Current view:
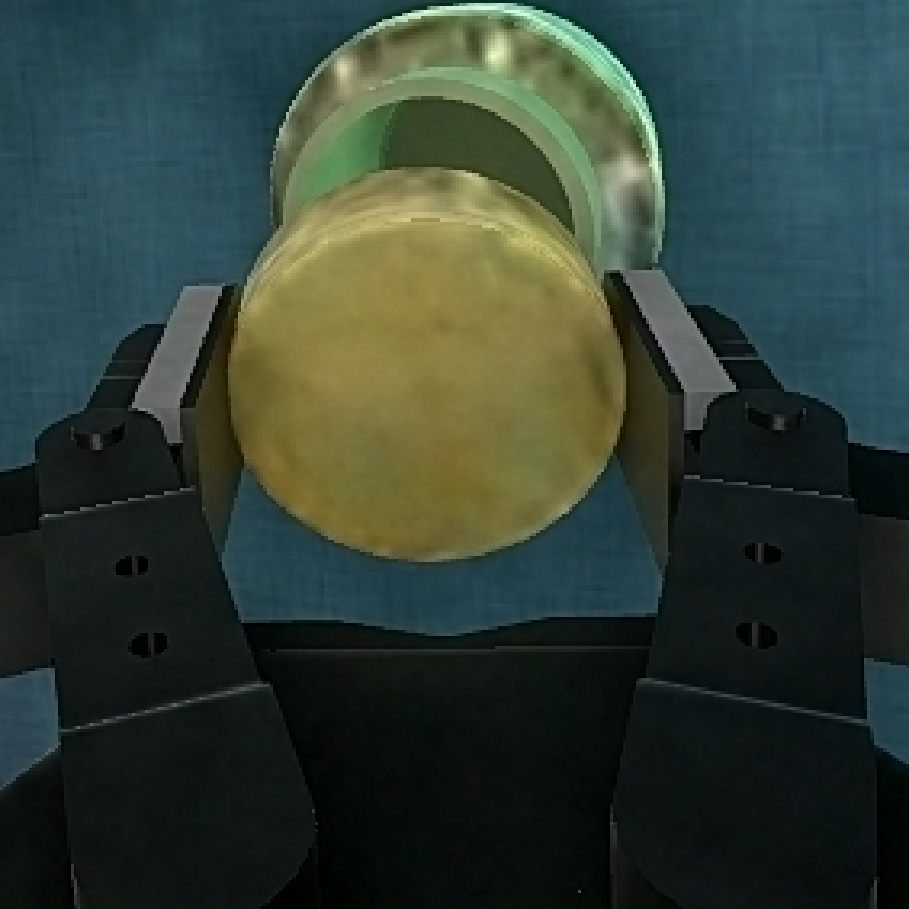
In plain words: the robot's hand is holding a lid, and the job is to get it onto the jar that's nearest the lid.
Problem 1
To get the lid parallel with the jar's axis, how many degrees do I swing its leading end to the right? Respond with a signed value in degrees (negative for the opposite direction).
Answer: 13.5
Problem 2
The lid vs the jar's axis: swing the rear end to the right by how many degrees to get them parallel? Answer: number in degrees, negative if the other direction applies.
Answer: -13.5
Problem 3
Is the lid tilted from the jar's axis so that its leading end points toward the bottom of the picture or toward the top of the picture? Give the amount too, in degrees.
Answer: 11.0° up
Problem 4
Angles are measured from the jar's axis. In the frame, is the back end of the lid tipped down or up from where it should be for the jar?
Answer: down
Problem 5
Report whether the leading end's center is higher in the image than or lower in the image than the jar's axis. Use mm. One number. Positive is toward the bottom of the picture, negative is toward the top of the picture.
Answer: 11.5
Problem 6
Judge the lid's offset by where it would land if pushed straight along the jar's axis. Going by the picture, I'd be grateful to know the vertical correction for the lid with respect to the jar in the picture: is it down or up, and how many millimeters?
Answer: Up, 11.5 mm
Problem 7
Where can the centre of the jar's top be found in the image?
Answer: [432, 235]
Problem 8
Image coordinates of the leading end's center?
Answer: [421, 336]
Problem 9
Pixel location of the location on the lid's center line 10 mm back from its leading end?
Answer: [423, 378]
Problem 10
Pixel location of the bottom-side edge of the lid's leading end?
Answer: [418, 490]
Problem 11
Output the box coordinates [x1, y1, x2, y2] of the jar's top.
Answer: [282, 77, 595, 389]
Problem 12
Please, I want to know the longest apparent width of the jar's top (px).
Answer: 319
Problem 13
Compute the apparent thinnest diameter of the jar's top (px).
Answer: 298
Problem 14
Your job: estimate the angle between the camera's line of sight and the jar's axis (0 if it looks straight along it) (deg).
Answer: 18.2
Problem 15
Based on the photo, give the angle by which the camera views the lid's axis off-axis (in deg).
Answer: 29.9
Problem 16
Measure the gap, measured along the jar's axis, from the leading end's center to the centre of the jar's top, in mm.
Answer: 7.2
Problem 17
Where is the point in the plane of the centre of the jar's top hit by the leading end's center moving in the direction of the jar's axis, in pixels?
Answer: [432, 319]
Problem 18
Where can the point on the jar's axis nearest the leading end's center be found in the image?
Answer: [421, 249]
